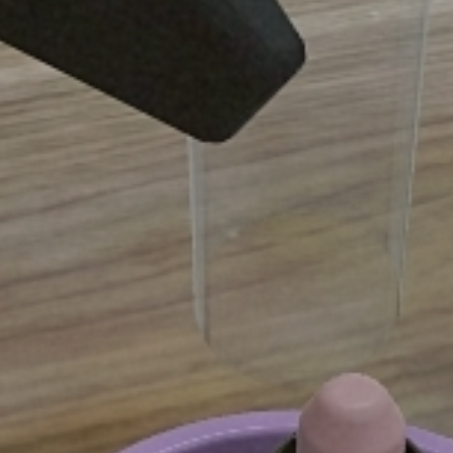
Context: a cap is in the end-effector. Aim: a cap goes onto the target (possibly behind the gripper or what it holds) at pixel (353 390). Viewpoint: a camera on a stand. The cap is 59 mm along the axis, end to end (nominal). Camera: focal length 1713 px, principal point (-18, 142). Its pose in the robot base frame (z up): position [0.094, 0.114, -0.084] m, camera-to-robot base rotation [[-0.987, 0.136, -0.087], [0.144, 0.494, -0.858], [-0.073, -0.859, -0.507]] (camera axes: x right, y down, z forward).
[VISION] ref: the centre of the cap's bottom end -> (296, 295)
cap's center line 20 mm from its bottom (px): (299, 165)
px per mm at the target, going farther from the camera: 6.8
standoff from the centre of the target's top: 7 mm
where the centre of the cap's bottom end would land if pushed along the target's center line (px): (295, 351)
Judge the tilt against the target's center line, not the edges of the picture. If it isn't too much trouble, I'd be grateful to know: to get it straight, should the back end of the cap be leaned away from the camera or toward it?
Away
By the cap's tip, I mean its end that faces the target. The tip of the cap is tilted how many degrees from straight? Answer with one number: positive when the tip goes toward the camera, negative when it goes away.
-20°
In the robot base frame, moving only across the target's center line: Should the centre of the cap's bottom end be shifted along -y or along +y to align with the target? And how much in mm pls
7 mm +y
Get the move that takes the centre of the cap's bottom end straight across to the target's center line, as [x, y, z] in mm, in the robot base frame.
[-3.5, 7.0, 0.0]
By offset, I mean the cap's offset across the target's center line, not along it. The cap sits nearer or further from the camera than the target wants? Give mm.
Further, 5 mm.
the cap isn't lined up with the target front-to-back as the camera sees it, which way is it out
back, away from the camera
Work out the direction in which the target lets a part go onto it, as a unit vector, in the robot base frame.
[0.00, 0.00, -1.00]
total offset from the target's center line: 8 mm
